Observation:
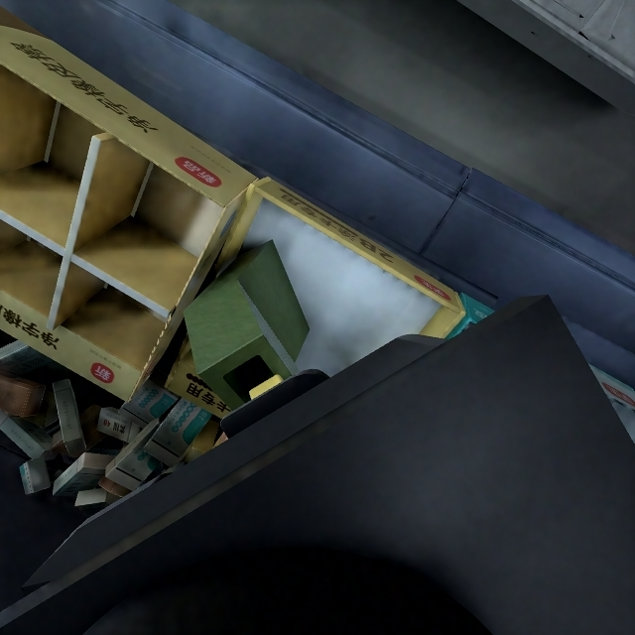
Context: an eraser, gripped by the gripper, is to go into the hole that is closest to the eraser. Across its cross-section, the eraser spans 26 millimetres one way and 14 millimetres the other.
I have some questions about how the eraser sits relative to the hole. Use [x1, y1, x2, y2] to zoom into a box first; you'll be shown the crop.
[170, 300, 340, 470]
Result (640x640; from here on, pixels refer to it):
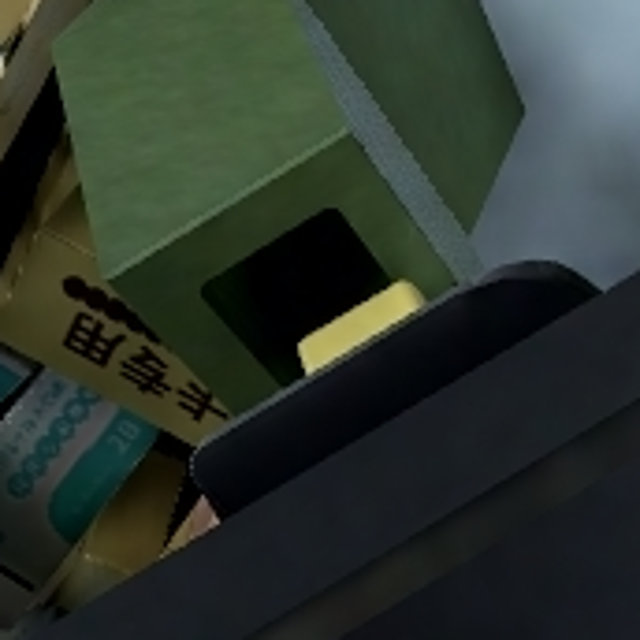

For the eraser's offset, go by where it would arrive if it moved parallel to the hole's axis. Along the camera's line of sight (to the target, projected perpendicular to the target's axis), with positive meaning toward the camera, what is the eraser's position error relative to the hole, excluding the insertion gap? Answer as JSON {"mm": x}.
{"mm": -5.9}

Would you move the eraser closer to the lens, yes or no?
Yes

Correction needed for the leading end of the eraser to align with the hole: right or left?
Left

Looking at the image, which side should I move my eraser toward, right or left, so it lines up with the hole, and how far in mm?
Left, 5.4 mm

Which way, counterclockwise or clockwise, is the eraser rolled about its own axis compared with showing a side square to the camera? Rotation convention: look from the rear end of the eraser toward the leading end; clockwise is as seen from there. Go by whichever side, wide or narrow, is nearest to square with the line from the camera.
Counterclockwise

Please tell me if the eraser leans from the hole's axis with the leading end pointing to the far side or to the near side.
Near side

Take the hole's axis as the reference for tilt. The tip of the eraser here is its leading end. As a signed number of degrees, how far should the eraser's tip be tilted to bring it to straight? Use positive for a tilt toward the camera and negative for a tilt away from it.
-5°

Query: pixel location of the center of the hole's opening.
(329, 326)

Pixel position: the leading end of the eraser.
(400, 368)

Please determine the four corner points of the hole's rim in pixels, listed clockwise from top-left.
(194, 289), (333, 203), (451, 359), (326, 437)

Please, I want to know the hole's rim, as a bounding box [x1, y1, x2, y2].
[194, 203, 451, 437]

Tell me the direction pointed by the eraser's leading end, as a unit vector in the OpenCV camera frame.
[-0.37, -0.58, 0.73]

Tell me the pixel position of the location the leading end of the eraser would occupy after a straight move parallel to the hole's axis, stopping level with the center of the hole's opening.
(389, 342)
